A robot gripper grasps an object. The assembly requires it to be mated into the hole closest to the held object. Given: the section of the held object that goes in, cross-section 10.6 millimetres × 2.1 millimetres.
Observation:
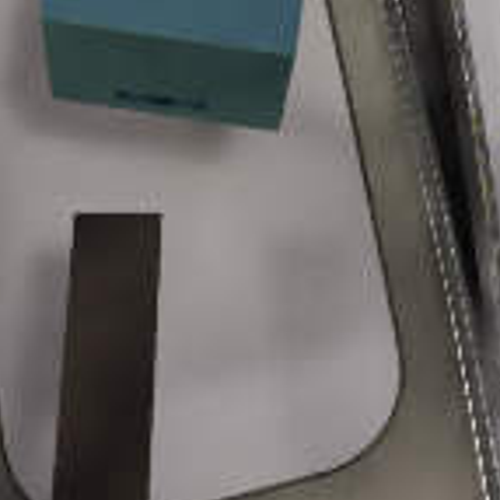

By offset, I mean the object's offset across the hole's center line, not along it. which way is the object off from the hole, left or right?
left

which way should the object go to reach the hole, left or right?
right

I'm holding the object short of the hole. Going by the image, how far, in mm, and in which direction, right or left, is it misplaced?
3 mm, left

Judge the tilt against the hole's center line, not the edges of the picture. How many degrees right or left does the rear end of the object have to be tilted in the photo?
6° left.

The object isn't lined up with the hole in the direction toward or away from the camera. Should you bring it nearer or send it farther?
Farther
